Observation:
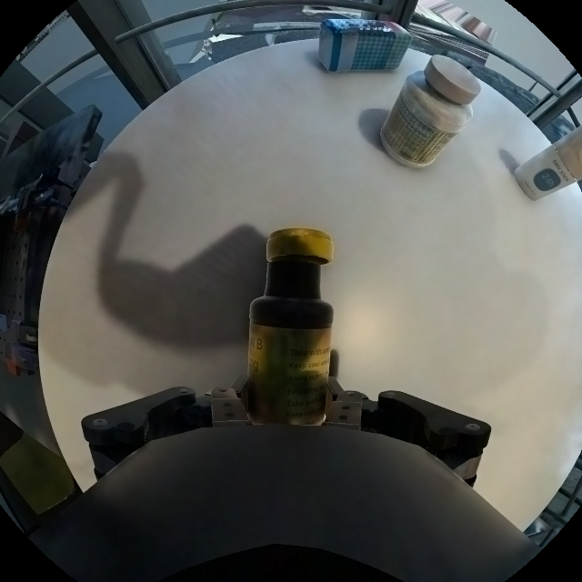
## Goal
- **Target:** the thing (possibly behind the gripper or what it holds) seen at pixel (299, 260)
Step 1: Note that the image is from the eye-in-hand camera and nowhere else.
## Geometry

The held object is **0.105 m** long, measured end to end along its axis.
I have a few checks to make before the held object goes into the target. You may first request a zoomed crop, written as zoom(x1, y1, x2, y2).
zoom(140, 170, 440, 470)
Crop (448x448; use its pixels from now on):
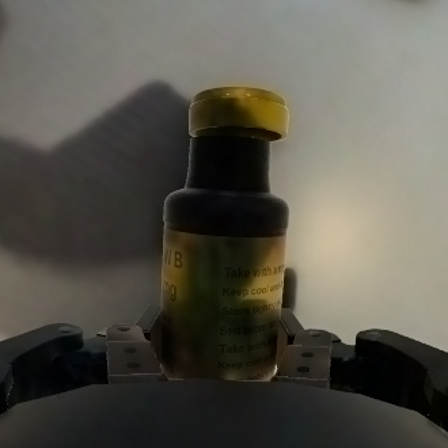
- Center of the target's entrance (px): (238, 135)
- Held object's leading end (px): (230, 142)
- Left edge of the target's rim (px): (194, 134)
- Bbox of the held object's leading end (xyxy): [190, 135, 270, 147]
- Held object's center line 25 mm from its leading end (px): (227, 204)
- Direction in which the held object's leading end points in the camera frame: [0.06, -1.00, 0.04]
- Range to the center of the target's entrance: 15.4 cm
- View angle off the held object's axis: 82°
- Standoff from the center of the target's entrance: 3.7 mm
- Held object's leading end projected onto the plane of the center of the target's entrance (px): (231, 133)
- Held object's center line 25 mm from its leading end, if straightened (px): (228, 205)
